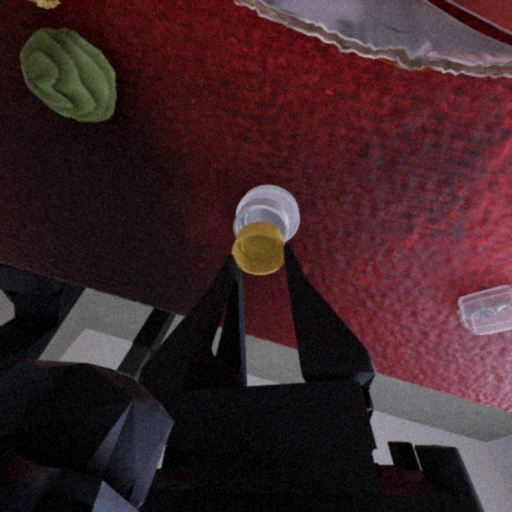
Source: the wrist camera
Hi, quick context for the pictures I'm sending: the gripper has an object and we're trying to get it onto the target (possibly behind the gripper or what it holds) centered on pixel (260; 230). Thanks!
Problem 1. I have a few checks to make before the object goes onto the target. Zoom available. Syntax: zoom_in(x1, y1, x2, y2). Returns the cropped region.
zoom_in(220, 180, 320, 280)
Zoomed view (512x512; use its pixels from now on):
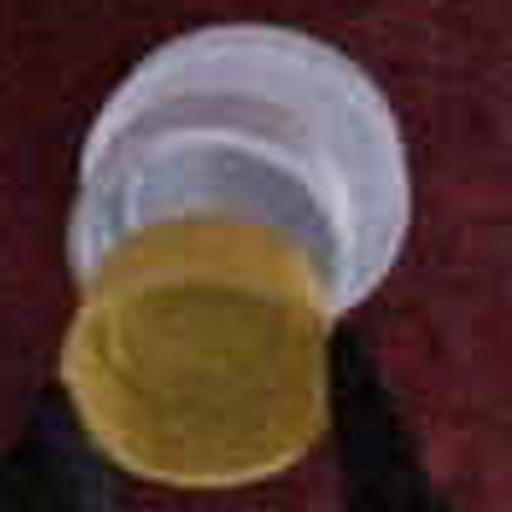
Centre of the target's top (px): (207, 260)
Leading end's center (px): (204, 316)
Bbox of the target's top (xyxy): [68, 128, 350, 374]
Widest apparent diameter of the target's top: 286 px
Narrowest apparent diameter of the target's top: 241 px
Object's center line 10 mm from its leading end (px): (201, 368)
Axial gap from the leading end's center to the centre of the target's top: 5 mm
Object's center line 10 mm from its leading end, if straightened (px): (192, 366)
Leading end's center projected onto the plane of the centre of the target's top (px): (209, 294)
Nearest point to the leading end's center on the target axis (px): (201, 282)

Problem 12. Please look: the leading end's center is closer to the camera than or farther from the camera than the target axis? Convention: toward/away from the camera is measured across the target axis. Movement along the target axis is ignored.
Farther

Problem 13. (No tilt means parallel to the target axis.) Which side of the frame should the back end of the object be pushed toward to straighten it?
Left

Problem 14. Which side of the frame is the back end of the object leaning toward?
Right

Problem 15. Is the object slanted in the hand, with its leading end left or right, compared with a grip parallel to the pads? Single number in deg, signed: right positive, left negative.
0.2
